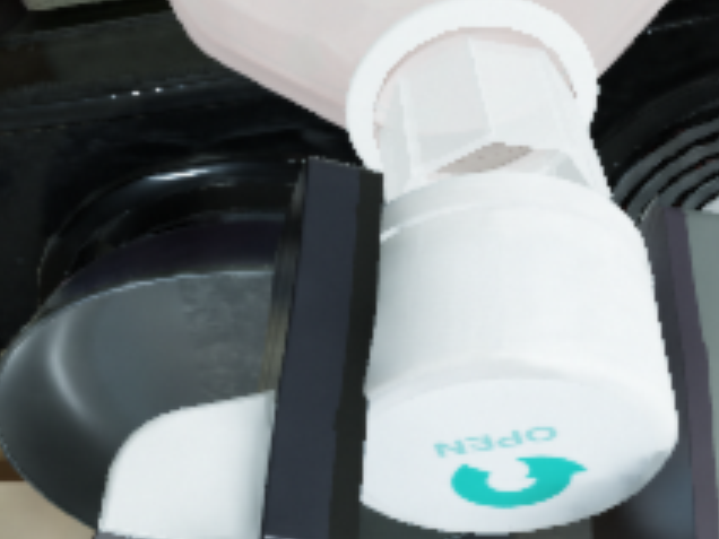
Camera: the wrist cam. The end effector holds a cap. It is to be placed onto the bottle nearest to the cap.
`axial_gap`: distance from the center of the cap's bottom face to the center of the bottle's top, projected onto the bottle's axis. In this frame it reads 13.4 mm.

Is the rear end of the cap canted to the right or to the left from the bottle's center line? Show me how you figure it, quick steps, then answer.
Leading end at [492, 281]
20 mm back along its center line: [511, 449]
If it were straight, that would be at [527, 446]
The difference has a component of 16.6 px to the left
At about 11.68 px/mm, that's 16.6 / 11.68 = 1.4 mm
Its rear end leans asin(1.4 / 20) = 4° that way, so its leading end points to the right
Final answer: left
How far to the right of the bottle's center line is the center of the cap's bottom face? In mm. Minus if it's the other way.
-2.3
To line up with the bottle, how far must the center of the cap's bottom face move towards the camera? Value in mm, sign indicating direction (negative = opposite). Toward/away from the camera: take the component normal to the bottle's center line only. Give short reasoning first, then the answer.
Leading end at [492, 281], bottle at [501, 215]
Gap along the axis ≈ 13.4 mm
Pushed straight on, it lands at [474, 191]
Its miss has a component of 29.2 px nearer to the camera
Scale that way ≈ 6.31 px/mm
Offset = 29.2 / 6.31 = 4.6 mm
Final answer: -4.6
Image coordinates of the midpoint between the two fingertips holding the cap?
[496, 231]
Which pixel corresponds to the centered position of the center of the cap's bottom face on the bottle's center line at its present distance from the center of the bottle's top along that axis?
[521, 304]
